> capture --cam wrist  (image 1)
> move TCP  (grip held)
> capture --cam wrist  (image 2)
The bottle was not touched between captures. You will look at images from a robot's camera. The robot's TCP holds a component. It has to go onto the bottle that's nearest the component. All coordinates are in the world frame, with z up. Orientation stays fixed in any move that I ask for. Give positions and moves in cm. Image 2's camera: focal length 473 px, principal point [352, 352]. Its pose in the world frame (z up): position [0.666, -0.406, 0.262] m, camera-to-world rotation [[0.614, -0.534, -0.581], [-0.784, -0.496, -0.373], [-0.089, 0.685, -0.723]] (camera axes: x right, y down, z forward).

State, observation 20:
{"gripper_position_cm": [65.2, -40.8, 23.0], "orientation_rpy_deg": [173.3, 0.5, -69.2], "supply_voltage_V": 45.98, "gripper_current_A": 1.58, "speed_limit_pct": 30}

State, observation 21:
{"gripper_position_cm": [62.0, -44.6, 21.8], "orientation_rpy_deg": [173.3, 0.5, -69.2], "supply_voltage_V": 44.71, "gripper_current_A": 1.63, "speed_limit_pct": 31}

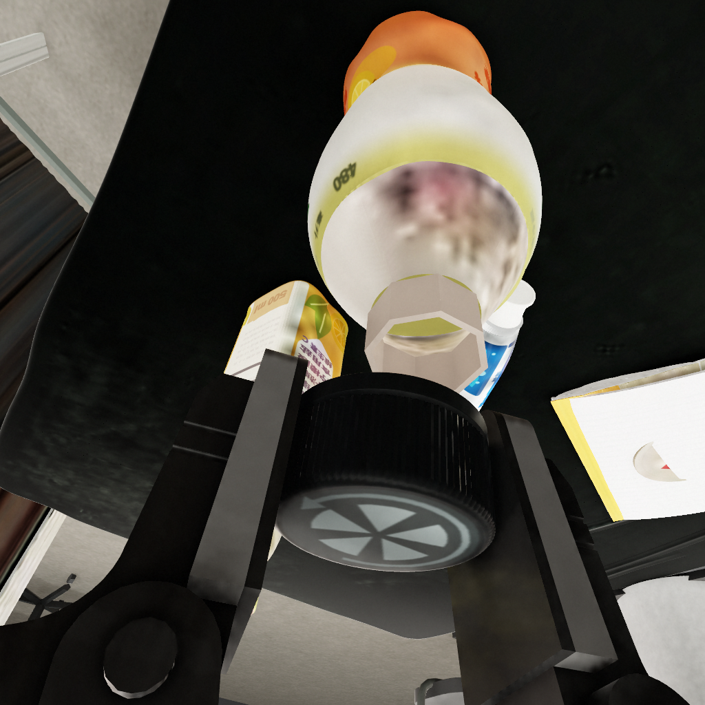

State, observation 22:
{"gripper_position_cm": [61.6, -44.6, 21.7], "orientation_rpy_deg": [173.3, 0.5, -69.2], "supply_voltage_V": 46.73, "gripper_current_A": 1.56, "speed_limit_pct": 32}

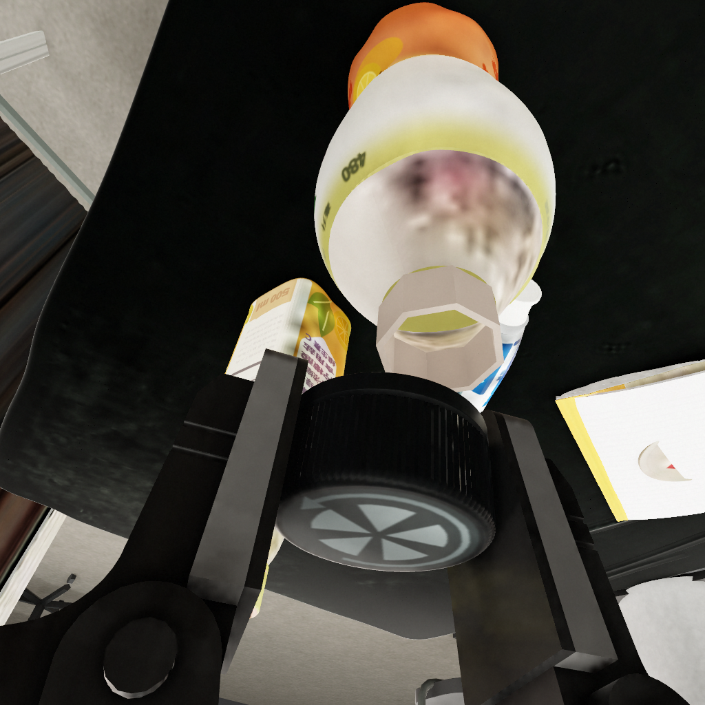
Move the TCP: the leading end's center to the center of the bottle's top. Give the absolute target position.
[61.9, -45.6, 19.3]
